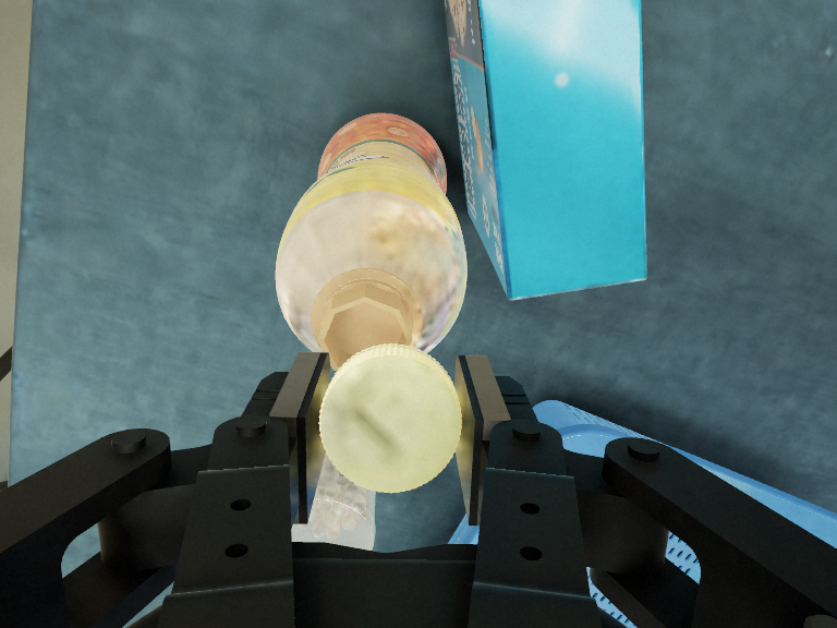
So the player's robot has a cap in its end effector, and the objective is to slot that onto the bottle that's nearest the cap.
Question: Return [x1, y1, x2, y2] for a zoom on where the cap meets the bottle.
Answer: [230, 240, 530, 540]
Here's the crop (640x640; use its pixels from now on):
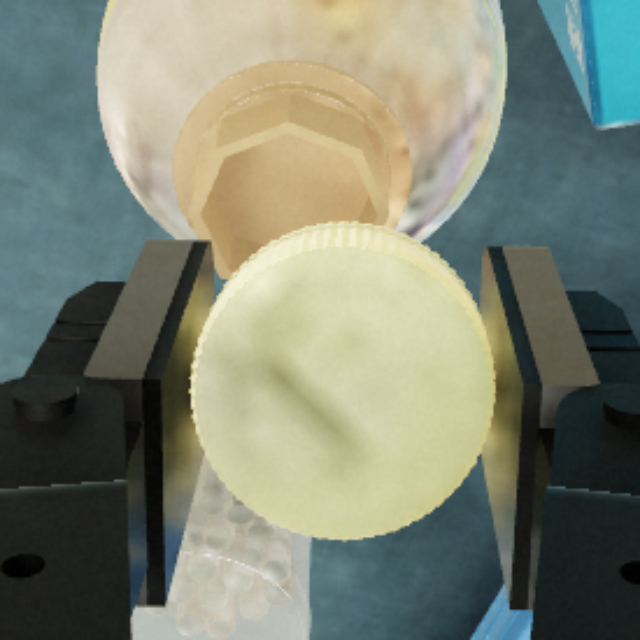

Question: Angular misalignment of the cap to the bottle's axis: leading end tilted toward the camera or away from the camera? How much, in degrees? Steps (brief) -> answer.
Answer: Leading end at [345, 364]
10 mm back along its center line: [345, 385]
If it were straight, that would be at [346, 417]
The difference has a component of 29.1 px toward the camera
At about 8.57 px/mm, that's 29.1 / 8.57 = 3.4 mm
Its back end leans asin(3.4 / 10) = 20° that way, so its leading end points away from the camera
Final answer: Away, 20 deg

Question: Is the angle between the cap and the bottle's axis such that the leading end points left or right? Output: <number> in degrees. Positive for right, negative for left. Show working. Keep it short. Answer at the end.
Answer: Leading end at [345, 364]
10 mm back along its center line: [345, 385]
If it were straight, that would be at [346, 417]
The difference has a component of 1.8 px left
At about 10.11 px/mm, that's 1.8 / 10.11 = 0.2 mm
Its back end leans asin(0.2 / 10) = 1° that way, so its leading end points right
Final answer: 1

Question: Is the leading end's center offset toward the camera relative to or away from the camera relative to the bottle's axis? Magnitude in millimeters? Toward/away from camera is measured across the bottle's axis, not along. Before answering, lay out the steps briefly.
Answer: Leading end at [345, 364], bottle at [289, 215]
Gap along the axis ≈ 32.1 mm
Pushed straight on, it lands at [342, 228]
Its miss has a component of 12.2 px away from the camera
Scale that way ≈ 7.14 px/mm
Offset = 12.2 / 7.14 = 1.7 mm
Final answer: Away, 1.7 mm
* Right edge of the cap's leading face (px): [488, 366]
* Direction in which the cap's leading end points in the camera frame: [-0.04, -0.07, 1.00]
